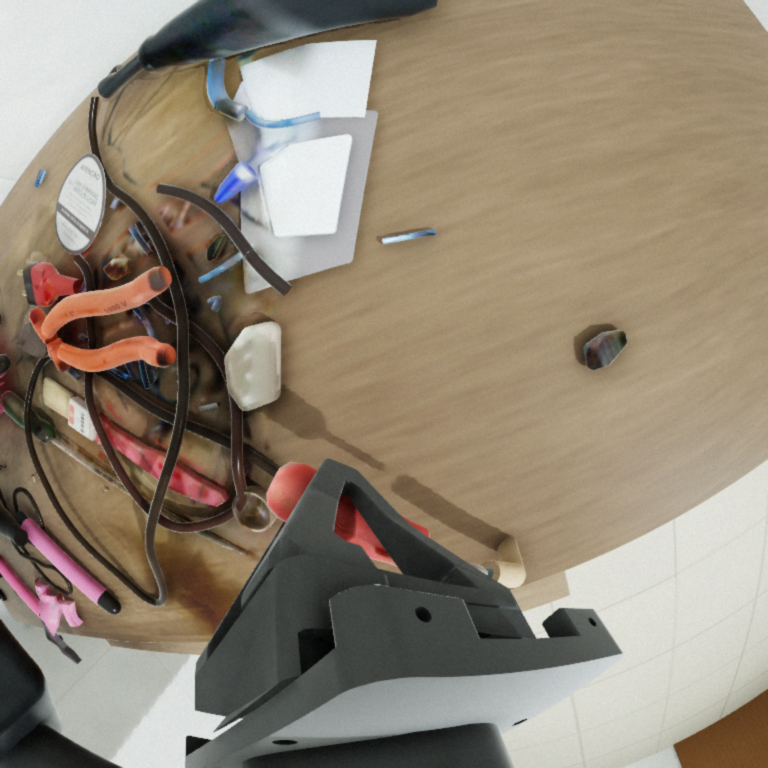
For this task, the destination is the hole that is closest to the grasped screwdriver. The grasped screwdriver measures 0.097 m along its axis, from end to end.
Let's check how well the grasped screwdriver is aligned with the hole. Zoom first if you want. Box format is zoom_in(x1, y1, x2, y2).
zoom_in(440, 530, 540, 630)
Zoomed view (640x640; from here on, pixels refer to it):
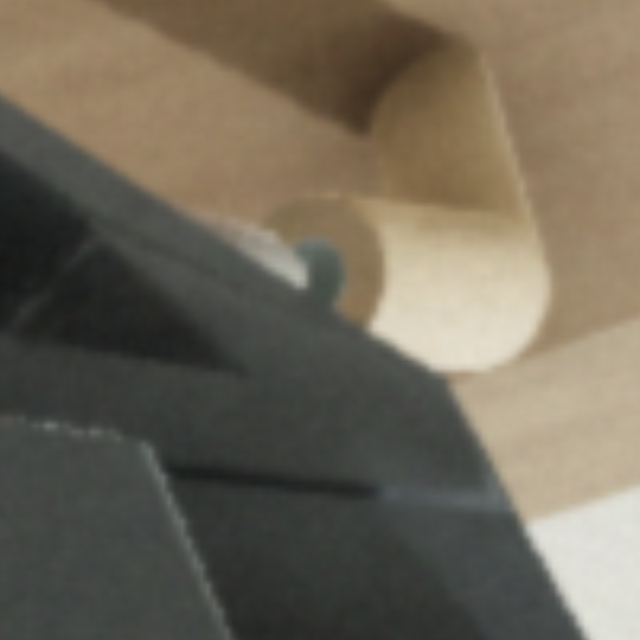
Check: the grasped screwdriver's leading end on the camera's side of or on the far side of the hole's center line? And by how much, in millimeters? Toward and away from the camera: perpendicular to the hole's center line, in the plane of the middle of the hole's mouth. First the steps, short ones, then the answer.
Leading end at [300, 281], hole at [310, 280]
Gap along the axis ≈ 5.6 mm
Pushed straight in, it lands at [344, 284]
Its miss has a component of 34.0 px towards the camera
Scale that way ≈ 12.07 px/mm
Offset = 34.0 / 12.07 = 2.8 mm
Answer: Camera's side, 2.8 mm
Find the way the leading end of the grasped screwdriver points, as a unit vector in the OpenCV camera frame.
[0.86, 0.48, 0.16]
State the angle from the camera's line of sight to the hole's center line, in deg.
33°
